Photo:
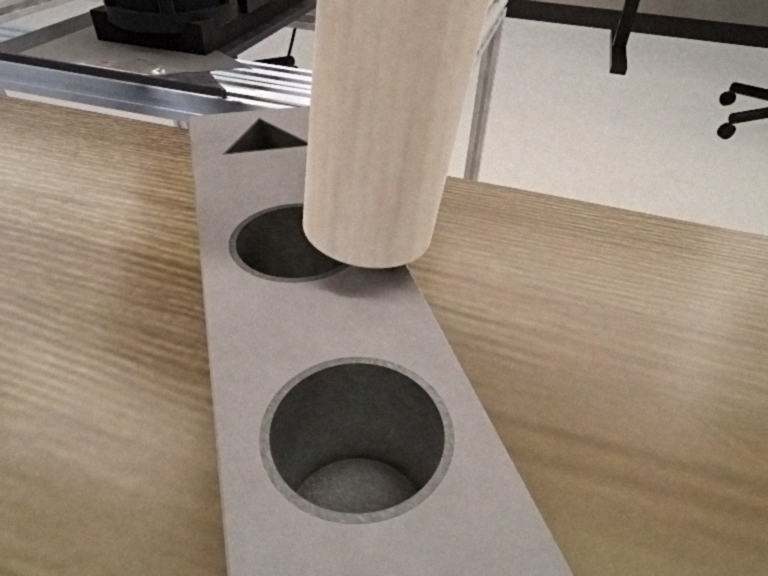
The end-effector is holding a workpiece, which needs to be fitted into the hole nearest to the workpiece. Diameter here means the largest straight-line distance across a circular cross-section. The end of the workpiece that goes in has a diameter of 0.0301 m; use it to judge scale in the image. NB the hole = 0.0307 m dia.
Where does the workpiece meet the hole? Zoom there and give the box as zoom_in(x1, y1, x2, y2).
zoom_in(120, 0, 590, 470)
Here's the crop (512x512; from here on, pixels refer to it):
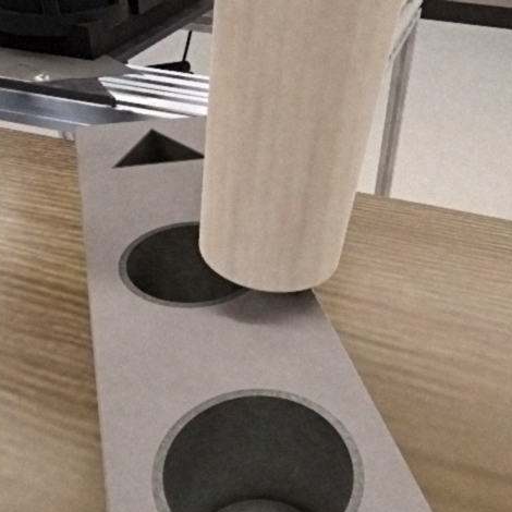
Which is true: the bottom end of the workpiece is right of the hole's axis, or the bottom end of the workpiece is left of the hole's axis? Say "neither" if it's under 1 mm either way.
right
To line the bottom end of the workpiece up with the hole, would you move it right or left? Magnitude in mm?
left, 16.8 mm
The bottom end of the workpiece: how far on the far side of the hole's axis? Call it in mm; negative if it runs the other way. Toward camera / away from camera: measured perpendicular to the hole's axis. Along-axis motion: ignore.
-9.5
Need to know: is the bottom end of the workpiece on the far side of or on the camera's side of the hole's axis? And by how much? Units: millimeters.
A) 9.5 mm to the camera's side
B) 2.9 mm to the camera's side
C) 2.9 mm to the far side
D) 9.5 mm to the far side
A
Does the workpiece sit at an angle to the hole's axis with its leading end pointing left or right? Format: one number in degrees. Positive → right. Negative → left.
-6
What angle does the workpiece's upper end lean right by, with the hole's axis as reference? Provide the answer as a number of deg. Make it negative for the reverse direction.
+6
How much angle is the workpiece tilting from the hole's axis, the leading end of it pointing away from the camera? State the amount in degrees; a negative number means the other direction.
-1
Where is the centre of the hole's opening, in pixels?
(193, 260)
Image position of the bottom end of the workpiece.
(269, 251)
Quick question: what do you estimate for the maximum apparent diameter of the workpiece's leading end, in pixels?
140 px
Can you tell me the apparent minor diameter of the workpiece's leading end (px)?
77 px
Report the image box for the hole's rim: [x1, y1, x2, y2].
[126, 225, 259, 302]
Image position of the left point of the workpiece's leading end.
(198, 246)
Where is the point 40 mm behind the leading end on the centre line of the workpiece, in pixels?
(298, 56)
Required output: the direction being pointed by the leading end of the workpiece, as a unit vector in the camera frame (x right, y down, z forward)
[-0.14, 0.77, 0.63]
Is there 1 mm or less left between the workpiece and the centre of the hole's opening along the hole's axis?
no
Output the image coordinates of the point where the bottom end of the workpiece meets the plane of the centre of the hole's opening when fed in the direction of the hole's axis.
(268, 283)
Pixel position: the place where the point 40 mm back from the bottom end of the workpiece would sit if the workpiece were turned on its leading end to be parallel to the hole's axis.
(272, 56)
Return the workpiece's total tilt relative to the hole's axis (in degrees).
6°
